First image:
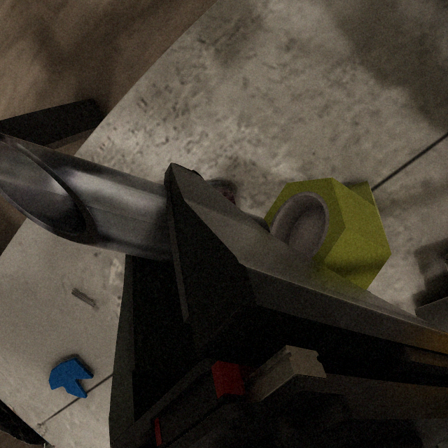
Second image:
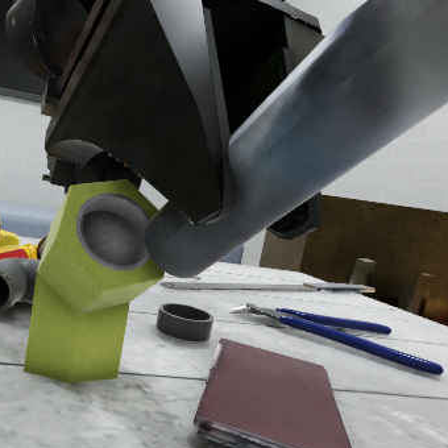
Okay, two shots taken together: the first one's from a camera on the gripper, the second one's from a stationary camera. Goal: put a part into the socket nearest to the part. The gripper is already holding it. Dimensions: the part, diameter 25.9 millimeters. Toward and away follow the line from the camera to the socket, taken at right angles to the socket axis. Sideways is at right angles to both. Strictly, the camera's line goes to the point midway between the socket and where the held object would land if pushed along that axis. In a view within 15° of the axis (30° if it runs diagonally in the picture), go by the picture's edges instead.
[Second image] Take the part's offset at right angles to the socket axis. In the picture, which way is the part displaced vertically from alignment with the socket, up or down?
Down

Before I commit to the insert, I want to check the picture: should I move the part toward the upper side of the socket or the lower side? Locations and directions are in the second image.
Move it toward the upper side in the picture.

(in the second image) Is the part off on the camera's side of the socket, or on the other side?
the other side

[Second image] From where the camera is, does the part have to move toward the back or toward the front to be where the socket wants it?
front

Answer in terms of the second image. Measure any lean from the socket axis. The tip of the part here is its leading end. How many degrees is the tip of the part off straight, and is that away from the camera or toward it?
6°, toward the camera

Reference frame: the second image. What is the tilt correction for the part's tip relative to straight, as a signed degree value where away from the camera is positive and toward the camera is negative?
+6°

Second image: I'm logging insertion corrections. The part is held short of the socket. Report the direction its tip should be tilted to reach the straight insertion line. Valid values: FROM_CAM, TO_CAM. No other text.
FROM_CAM
